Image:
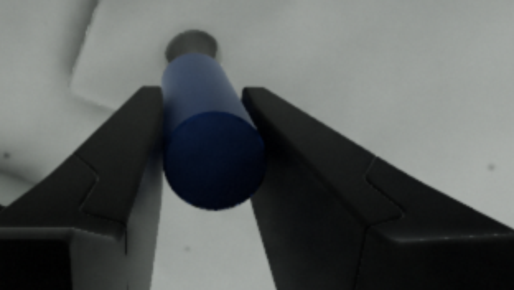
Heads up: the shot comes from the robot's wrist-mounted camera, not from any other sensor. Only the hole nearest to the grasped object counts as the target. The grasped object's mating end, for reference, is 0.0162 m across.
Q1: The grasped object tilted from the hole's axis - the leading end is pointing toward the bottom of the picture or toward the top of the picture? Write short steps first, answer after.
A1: Leading end at [193, 84]
30 mm back along its center line: [203, 121]
If it were straight, that would be at [204, 127]
The difference has a component of 6.0 px toward the top of the picture
At about 5.03 px/mm, that's 6.0 / 5.03 = 1.2 mm
Its back end leans asin(1.2 / 30) = 2° that way, so its leading end points toward the bottom of the picture
Final answer: Down
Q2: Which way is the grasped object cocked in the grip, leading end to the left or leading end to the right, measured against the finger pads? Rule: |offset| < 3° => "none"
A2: none
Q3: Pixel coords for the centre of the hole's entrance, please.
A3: [193, 58]
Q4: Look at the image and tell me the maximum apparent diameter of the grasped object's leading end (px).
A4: 66
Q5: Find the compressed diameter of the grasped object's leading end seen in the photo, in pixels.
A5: 64
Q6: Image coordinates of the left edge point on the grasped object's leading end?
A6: [160, 84]
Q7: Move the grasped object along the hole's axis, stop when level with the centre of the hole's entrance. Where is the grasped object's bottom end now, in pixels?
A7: [187, 58]
